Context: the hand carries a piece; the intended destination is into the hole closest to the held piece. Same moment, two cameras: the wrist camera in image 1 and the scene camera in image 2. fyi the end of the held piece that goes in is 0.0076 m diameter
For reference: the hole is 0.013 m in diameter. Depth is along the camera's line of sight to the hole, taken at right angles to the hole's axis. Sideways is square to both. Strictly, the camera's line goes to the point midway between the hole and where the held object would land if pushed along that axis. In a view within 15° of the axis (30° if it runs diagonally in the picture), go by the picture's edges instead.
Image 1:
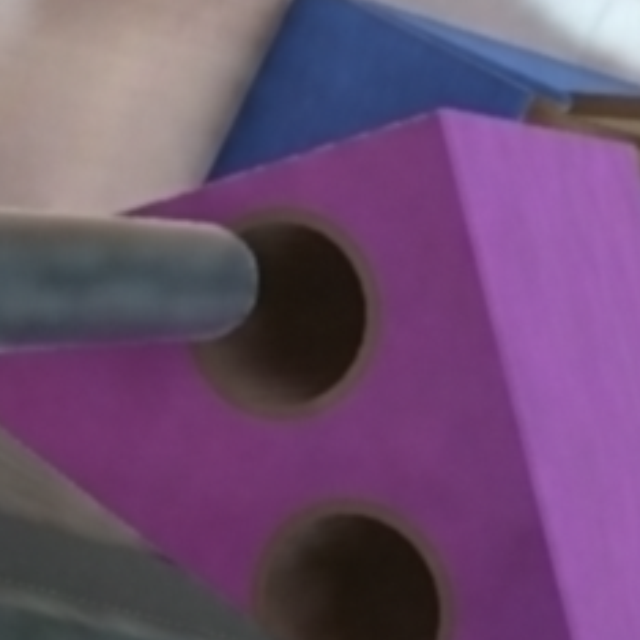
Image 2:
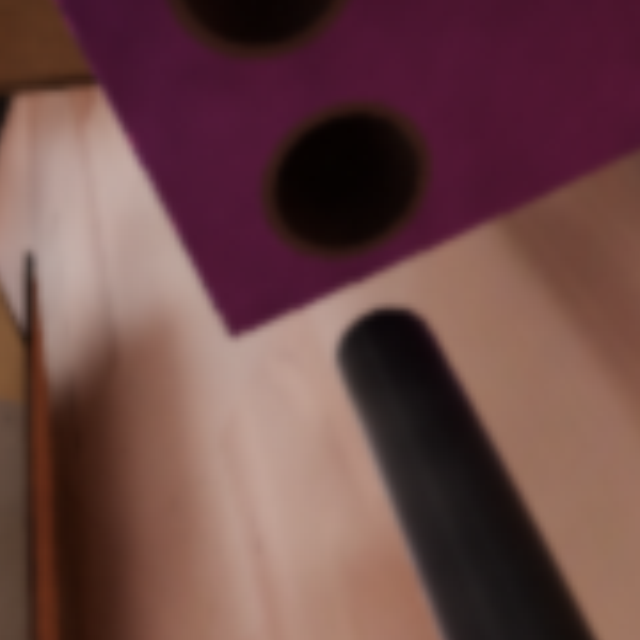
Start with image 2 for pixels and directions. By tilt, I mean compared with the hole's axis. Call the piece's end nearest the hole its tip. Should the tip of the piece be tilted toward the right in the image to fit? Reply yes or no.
no
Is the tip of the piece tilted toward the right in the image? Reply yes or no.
yes
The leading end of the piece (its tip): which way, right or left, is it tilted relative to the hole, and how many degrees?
Right, 2°
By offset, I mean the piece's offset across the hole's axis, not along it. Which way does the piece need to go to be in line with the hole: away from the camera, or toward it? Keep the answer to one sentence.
It needs to go toward the camera.
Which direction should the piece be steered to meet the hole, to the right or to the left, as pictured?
It should be steered to the right.
